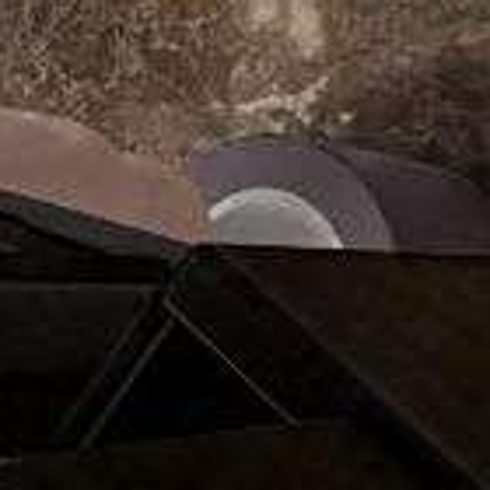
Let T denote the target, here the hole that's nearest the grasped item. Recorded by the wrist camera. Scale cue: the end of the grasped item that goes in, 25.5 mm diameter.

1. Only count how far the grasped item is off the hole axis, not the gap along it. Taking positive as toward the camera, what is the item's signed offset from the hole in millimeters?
+6.2 mm

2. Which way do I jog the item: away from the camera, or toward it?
away

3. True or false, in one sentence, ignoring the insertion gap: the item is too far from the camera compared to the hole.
False, it is not too far from the camera.

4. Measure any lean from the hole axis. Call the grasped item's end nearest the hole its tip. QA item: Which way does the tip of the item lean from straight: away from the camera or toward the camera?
The tip leans 13° away from the camera.

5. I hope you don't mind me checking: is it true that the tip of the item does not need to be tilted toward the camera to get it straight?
No

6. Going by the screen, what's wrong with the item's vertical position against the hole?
It's high

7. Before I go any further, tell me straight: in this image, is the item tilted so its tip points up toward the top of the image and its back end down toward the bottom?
Yes

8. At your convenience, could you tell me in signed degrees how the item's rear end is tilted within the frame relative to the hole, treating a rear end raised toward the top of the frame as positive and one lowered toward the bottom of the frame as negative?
-3°

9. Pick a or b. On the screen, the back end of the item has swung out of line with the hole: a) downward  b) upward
a
